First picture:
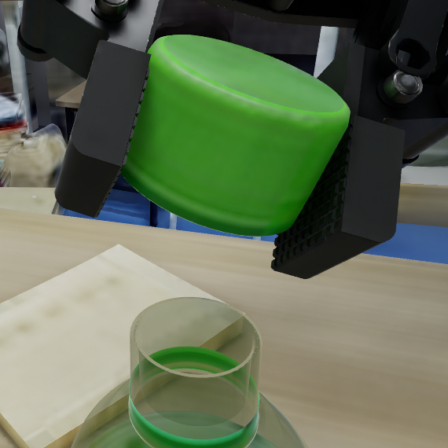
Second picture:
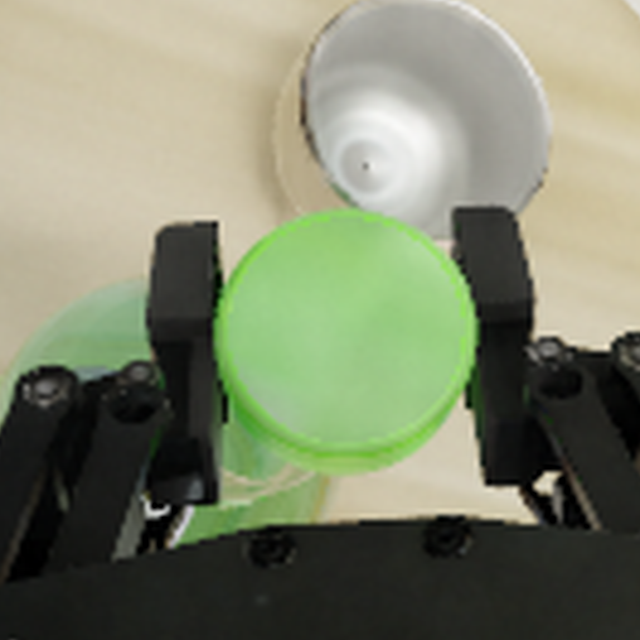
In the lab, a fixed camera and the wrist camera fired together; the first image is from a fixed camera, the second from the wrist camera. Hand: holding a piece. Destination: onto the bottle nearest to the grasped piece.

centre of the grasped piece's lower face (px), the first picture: (202, 180)
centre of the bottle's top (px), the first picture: (194, 335)
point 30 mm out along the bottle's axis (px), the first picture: (203, 196)
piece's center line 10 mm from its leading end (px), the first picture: (230, 122)
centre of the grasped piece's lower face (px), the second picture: (342, 356)
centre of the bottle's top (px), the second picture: (261, 408)
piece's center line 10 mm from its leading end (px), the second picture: (342, 340)
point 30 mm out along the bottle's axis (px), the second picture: (329, 374)
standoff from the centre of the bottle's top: 34 mm
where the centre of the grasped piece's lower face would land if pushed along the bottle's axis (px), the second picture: (263, 397)
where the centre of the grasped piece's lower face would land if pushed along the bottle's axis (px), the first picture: (192, 340)
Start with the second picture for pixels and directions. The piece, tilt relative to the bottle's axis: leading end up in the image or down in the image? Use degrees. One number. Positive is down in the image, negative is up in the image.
10
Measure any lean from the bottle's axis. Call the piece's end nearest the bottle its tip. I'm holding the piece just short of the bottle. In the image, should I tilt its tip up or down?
Up
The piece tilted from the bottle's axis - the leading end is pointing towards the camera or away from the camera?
away
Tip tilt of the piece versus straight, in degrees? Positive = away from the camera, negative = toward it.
+18°
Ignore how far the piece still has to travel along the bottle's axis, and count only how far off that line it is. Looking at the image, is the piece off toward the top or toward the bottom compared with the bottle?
It's off toward the top of the image.
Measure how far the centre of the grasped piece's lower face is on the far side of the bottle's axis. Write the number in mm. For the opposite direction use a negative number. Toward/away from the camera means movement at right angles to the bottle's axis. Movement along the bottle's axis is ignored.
1
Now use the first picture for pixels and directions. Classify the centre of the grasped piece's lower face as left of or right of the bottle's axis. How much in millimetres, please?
0 mm
